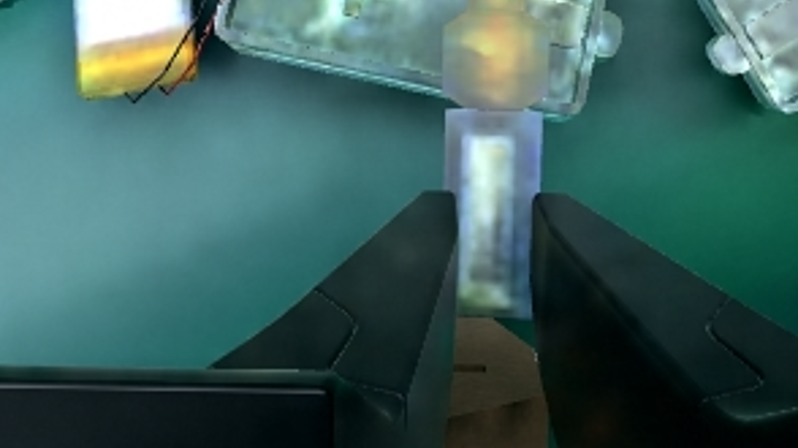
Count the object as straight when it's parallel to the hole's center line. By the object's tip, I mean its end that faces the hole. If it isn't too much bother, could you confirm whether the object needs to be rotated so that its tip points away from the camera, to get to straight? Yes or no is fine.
Yes

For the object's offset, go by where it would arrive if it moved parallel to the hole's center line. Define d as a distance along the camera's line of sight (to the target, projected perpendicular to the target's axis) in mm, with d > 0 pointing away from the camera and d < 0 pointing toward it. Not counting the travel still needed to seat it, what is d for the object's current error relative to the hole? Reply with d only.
-5.8

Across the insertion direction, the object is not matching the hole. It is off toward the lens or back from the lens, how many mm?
Toward the lens, 5.8 mm.

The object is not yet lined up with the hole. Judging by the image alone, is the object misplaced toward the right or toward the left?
Toward the right

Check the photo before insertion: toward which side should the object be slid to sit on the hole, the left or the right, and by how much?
The left, 6.6 mm
